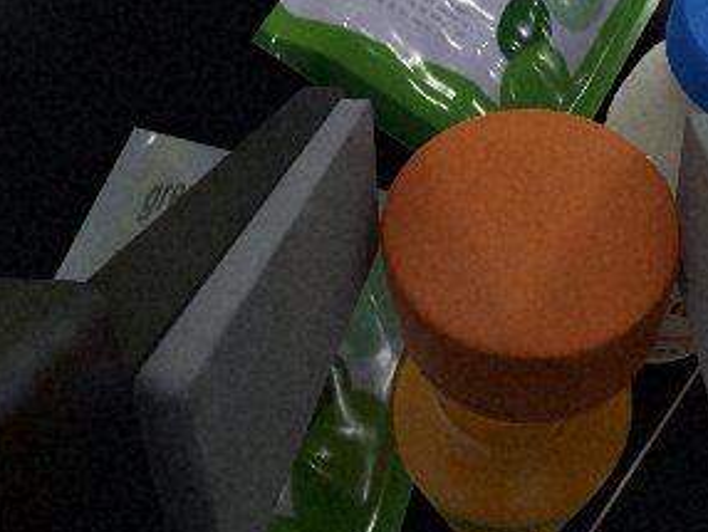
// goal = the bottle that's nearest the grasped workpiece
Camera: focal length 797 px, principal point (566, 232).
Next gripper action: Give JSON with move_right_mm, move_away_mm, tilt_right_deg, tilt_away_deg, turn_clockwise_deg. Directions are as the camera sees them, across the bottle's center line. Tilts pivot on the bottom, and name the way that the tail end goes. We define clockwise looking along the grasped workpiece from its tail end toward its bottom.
{"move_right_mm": -1.6, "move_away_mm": 1.9, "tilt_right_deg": 1, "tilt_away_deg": -8, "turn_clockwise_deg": 0}
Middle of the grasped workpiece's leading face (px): (530, 297)
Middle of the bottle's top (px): (514, 343)
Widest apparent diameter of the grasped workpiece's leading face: 264 px
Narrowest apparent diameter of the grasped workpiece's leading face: 235 px
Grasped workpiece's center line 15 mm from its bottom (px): (532, 232)
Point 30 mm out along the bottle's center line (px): (518, 271)
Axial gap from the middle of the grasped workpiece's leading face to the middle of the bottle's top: 26.7 mm
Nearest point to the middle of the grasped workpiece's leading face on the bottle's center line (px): (518, 281)
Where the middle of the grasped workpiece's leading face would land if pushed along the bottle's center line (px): (524, 356)
